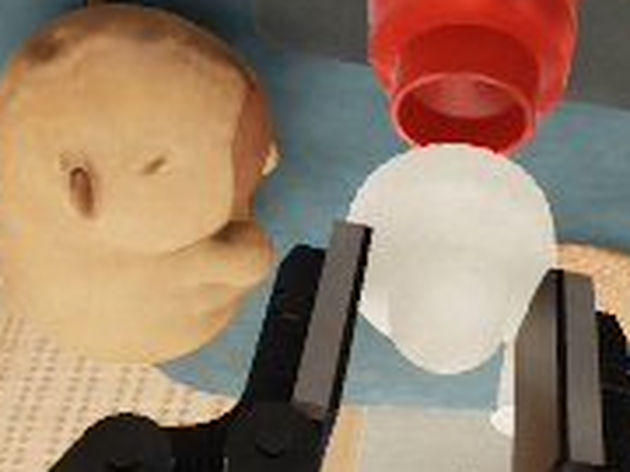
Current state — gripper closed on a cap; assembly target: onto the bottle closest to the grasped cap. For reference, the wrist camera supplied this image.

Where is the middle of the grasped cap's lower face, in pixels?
[449, 233]
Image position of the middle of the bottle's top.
[461, 120]
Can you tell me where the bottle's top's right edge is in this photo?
[536, 127]
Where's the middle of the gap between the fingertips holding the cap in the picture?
[446, 305]
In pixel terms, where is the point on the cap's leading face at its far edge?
[442, 313]
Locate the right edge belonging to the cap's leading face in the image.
[551, 242]
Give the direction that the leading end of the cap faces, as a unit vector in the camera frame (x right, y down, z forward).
[0.09, -0.57, 0.81]
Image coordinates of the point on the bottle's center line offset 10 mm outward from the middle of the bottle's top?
[456, 161]
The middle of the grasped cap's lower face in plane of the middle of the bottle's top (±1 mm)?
No
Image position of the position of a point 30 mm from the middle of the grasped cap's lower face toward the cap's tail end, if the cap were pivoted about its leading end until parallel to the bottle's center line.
[432, 383]
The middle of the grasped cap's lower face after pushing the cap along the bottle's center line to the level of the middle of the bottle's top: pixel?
[461, 120]
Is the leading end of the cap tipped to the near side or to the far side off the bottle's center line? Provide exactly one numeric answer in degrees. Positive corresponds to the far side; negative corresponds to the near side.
28
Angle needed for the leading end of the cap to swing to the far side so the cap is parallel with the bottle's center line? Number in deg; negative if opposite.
-28
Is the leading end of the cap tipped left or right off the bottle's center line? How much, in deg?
Left, 3°
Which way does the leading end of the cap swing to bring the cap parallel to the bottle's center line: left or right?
Right
